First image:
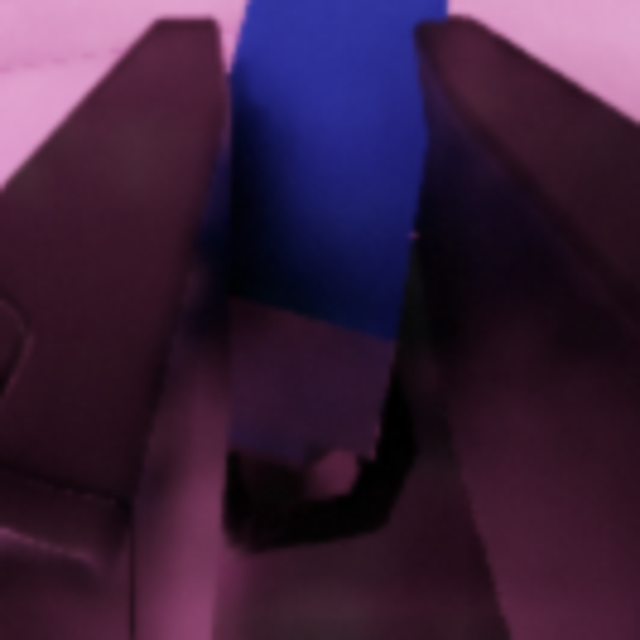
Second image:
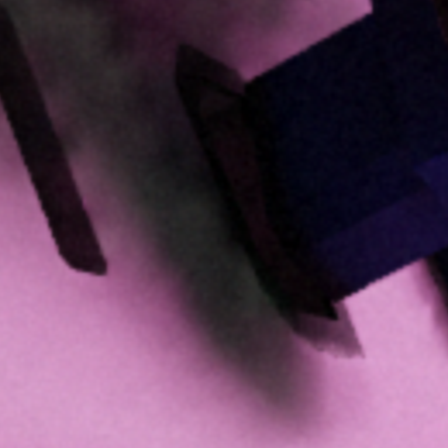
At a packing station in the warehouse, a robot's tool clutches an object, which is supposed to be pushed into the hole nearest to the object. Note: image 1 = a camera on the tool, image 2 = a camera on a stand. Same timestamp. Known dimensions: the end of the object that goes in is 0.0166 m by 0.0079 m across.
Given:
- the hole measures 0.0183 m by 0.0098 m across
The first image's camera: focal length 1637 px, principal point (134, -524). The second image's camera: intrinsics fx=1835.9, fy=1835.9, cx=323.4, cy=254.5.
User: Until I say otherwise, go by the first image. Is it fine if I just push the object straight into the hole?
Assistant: No. Roll the object 27° counterclockwise, as seen from its rear end. Then slide it straight in.
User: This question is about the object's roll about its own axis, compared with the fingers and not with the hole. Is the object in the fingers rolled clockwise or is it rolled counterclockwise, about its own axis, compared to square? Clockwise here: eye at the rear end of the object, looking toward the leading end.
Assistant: clockwise
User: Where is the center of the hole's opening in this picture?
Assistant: (288, 352)
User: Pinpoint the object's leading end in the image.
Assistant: (299, 332)
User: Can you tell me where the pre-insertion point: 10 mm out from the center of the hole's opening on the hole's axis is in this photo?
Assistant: (297, 286)
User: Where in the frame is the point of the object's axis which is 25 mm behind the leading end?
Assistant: (319, 142)
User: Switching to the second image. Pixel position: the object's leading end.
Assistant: (286, 181)
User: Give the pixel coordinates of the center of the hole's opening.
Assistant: (261, 195)
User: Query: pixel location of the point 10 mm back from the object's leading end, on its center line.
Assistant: (414, 112)
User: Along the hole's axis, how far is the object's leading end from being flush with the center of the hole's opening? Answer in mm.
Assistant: 2.2 mm
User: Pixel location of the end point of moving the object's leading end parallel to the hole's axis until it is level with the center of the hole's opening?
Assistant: (258, 197)
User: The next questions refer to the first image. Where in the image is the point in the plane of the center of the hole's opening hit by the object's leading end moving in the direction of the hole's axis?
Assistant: (297, 346)
